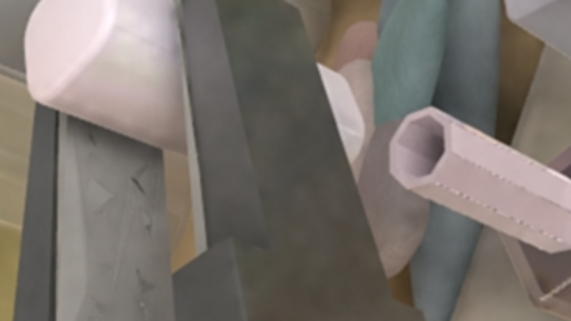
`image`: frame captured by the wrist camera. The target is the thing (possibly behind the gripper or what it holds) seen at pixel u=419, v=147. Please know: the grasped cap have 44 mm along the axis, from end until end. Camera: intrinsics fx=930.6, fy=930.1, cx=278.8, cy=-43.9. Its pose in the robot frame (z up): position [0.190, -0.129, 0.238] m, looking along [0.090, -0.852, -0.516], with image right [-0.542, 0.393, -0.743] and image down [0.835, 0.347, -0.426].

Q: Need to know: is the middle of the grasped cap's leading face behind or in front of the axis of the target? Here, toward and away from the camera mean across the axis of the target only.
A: in front
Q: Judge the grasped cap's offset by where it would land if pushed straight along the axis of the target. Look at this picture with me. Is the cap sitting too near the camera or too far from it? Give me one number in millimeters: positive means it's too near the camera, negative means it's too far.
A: +8.8 mm
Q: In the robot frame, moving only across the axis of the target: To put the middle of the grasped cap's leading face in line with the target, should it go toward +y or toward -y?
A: -y
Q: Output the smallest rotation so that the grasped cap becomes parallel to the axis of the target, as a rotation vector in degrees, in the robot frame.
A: [5, 1, 0]
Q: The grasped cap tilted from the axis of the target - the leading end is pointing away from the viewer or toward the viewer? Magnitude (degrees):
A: 5° away
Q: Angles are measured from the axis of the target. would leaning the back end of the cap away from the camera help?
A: yes
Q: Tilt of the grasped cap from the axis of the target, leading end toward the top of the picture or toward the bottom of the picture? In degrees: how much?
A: 0°
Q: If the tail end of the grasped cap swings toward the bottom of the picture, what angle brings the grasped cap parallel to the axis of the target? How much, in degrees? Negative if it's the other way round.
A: 0
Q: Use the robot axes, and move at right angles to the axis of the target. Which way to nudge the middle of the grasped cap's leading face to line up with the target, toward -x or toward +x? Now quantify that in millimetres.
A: 2.5 mm -x
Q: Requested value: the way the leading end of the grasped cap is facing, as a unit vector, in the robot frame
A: [0.02, -0.09, -1.00]
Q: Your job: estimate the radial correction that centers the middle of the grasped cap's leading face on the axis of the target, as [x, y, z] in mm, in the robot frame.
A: [-2.5, -9.8, 0.0]
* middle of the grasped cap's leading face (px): (316, 135)
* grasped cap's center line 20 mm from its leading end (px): (213, 89)
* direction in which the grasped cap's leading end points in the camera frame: [0.69, 0.41, 0.59]
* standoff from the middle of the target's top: 27.6 mm
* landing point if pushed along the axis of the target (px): (443, 192)
